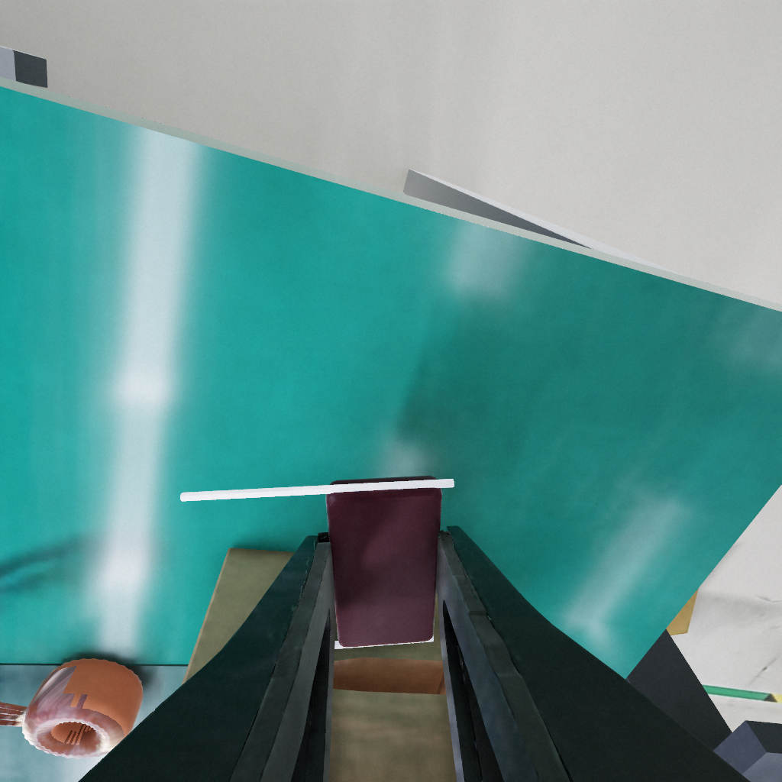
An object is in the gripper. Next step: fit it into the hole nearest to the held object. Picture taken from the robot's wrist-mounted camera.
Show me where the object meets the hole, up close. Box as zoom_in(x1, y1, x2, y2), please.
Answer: zoom_in(140, 342, 580, 782)
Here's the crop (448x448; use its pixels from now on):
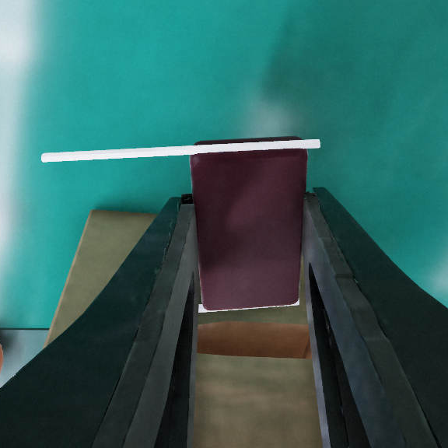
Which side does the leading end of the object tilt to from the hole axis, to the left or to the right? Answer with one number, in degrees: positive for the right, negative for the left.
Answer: 9.2
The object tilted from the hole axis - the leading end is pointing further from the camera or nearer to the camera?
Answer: nearer
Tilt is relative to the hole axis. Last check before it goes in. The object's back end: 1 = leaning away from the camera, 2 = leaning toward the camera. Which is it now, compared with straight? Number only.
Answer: 1
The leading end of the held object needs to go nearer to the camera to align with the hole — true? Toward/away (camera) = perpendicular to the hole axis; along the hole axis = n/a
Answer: no
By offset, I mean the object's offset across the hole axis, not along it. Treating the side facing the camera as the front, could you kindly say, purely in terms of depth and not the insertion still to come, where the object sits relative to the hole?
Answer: In front of it
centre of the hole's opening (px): [221, 337]
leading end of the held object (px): [199, 309]
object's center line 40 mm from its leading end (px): [186, 161]
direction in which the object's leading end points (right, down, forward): [0.01, 0.91, 0.41]
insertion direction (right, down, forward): [-0.15, 0.88, 0.45]
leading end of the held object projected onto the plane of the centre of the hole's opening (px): [194, 341]
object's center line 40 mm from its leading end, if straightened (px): [219, 170]
